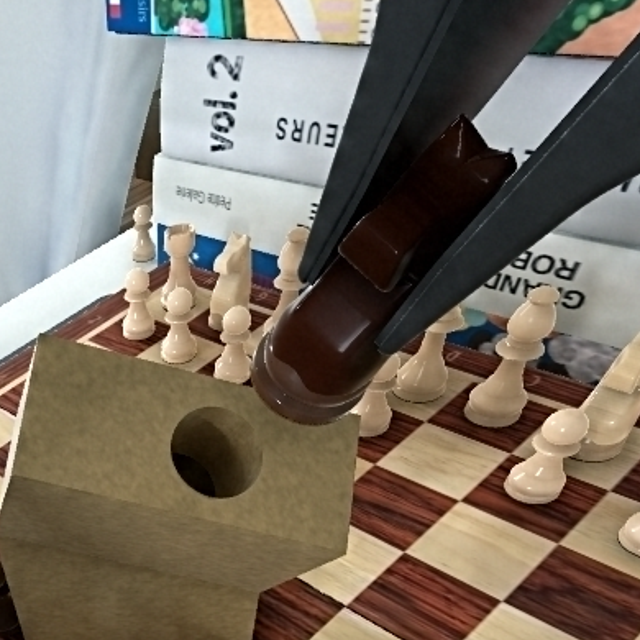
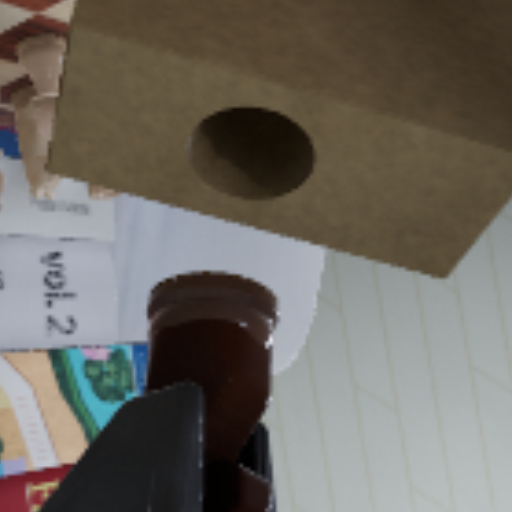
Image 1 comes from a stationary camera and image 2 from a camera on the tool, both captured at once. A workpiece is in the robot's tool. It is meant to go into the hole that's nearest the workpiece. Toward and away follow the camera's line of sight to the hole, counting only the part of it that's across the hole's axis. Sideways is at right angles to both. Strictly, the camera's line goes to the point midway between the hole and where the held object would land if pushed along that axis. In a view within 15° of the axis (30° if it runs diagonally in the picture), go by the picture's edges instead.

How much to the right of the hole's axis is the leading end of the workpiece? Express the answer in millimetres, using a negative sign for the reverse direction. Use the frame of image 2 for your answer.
-2.2
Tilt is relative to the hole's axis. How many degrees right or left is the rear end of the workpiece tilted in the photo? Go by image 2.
5° right.
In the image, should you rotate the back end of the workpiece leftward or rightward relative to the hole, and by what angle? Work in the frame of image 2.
Leftward, 5°
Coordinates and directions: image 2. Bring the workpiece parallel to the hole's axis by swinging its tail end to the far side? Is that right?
No
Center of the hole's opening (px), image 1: (217, 451)
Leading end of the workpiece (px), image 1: (304, 377)
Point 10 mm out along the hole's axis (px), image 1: (239, 429)
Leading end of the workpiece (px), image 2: (213, 303)
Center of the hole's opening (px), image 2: (250, 155)
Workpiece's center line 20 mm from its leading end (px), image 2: (204, 438)
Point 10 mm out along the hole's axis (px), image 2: (243, 205)
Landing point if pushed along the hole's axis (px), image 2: (236, 154)
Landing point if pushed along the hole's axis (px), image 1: (227, 451)
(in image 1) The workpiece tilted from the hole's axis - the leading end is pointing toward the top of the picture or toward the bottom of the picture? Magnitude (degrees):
Down, 9 degrees
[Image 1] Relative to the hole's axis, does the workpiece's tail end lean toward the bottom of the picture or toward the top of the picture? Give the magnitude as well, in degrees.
Up, 9 degrees
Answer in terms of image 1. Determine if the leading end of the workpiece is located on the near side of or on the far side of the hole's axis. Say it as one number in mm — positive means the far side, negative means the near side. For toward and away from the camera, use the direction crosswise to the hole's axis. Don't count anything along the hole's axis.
1.7
